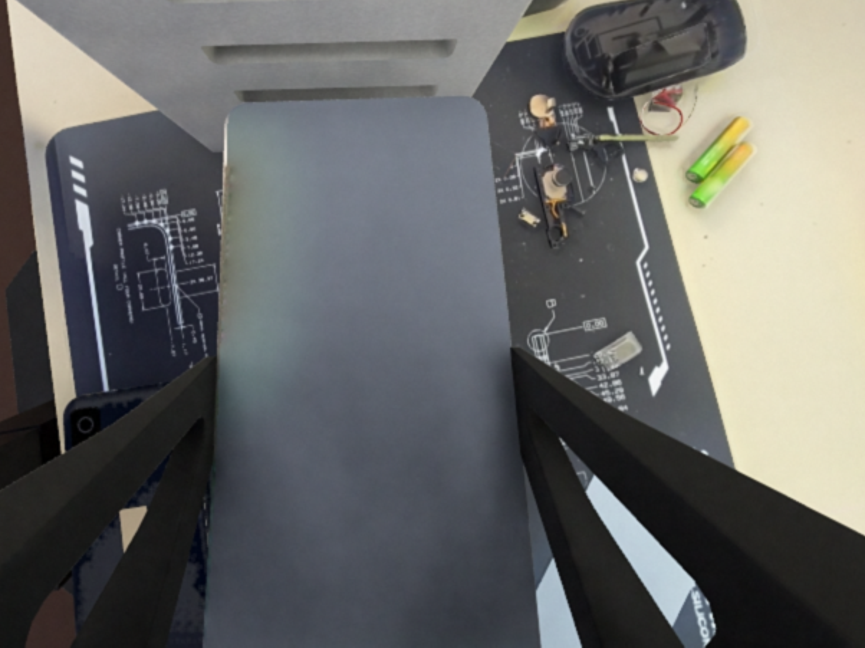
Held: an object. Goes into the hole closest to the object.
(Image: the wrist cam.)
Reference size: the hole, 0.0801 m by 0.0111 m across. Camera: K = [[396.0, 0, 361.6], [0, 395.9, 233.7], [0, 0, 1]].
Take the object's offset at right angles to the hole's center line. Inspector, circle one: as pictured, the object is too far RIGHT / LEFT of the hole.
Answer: Right

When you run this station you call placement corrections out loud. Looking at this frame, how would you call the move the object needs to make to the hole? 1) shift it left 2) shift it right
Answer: 1

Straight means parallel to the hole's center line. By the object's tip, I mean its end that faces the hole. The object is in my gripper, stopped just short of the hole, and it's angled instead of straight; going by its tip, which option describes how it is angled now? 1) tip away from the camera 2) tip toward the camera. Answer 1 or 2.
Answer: 1

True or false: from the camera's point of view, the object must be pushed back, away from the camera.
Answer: True
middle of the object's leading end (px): (356, 104)
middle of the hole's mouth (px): (330, 52)
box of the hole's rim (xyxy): [199, 39, 458, 64]
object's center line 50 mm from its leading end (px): (360, 266)
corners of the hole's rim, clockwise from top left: (199, 46), (458, 39), (450, 58), (213, 64)
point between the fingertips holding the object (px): (364, 369)
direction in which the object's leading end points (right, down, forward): [-0.03, -0.98, 0.20]
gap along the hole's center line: 19 mm
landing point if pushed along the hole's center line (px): (354, 44)
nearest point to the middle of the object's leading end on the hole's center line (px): (331, 110)
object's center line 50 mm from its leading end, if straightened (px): (360, 267)
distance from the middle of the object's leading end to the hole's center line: 9 mm
